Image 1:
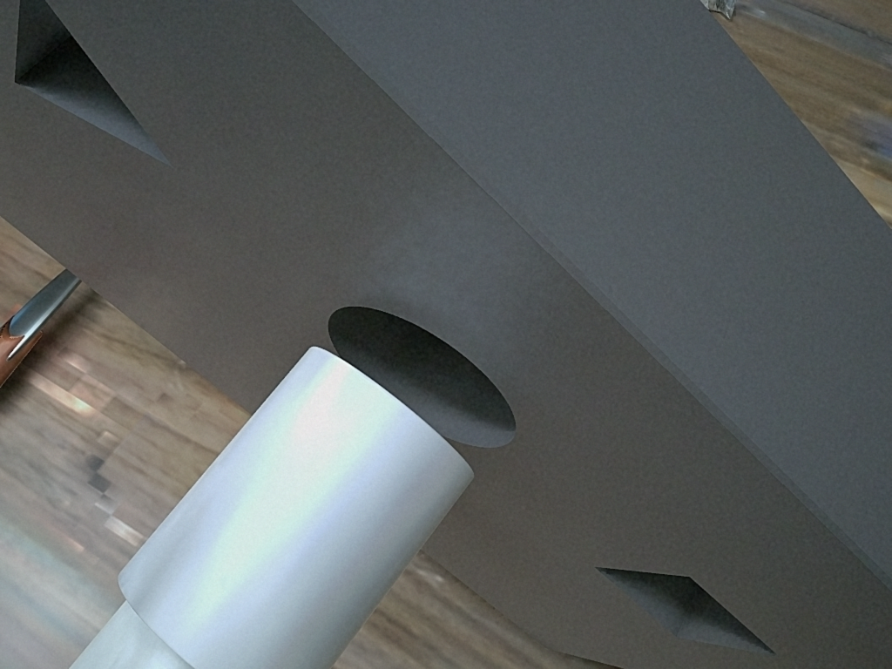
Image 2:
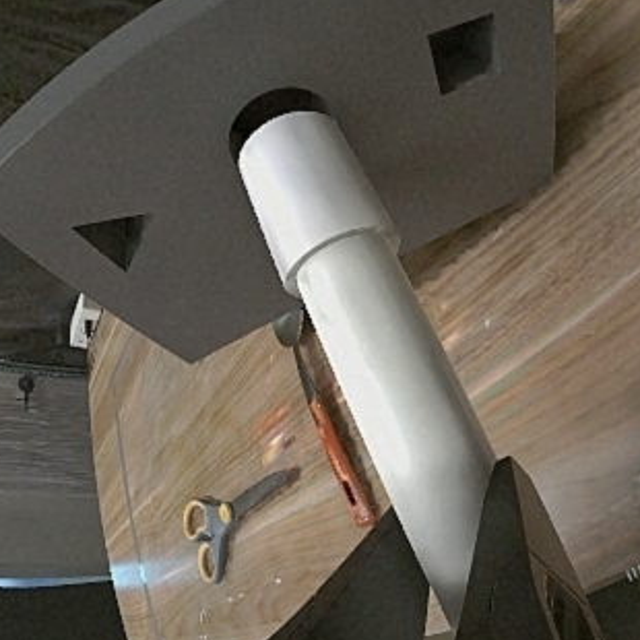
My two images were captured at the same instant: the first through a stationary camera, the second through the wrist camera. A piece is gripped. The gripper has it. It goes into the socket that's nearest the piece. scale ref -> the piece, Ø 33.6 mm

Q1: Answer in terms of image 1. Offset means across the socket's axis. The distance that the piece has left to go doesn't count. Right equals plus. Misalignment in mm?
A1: -0.8 mm

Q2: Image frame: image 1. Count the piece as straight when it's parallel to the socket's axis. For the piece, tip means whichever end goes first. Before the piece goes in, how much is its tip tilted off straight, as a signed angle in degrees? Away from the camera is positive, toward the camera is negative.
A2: -12.5°

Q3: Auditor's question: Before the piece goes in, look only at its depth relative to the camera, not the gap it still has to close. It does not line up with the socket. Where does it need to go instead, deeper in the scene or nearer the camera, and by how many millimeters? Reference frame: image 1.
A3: Nearer the camera, 2.1 mm

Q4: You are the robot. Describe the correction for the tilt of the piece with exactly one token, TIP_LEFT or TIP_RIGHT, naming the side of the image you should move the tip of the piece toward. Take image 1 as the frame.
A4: TIP_LEFT

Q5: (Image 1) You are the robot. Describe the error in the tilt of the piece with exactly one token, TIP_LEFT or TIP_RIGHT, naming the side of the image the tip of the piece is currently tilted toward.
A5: TIP_RIGHT

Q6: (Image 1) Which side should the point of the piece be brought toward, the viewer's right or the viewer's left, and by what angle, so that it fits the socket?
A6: The viewer's left, 4.4°
